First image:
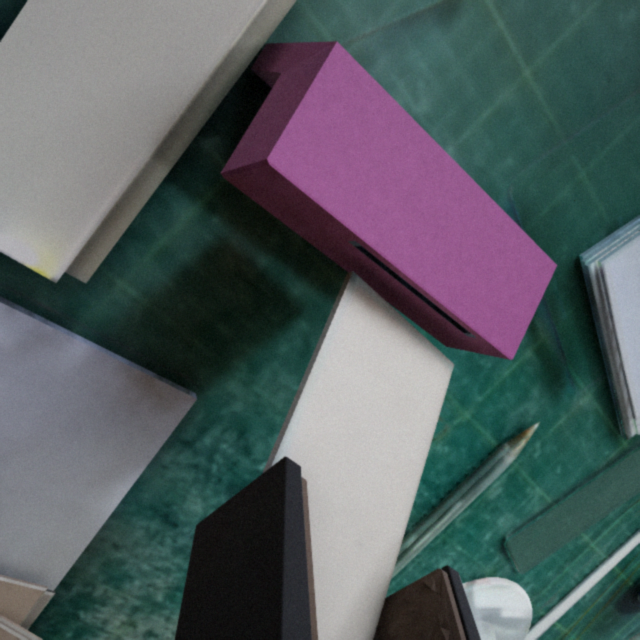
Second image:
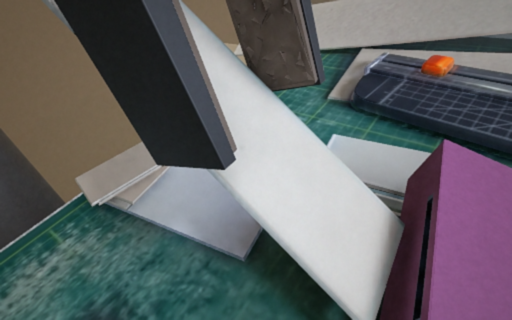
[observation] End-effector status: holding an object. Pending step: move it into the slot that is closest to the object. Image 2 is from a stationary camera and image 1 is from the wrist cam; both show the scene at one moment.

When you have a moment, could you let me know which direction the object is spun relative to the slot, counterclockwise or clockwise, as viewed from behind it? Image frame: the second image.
Counterclockwise

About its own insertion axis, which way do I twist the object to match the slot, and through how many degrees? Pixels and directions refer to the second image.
Clockwise, through 3.0 degrees.

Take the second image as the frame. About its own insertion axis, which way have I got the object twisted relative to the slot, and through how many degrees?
Counterclockwise, through 3.0 degrees.

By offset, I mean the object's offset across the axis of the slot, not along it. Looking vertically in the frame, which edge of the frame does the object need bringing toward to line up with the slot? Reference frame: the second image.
The top edge

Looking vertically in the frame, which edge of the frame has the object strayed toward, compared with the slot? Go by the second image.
The bottom edge

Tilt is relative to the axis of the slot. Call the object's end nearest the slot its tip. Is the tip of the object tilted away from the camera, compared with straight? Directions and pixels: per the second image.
Yes

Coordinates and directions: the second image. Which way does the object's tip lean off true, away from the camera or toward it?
Away

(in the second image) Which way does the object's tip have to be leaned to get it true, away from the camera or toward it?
Toward

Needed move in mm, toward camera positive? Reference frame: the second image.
2.9 mm

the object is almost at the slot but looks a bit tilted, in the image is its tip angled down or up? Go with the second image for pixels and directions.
its tip is angled down.

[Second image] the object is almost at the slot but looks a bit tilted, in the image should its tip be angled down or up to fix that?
its tip should be angled up.
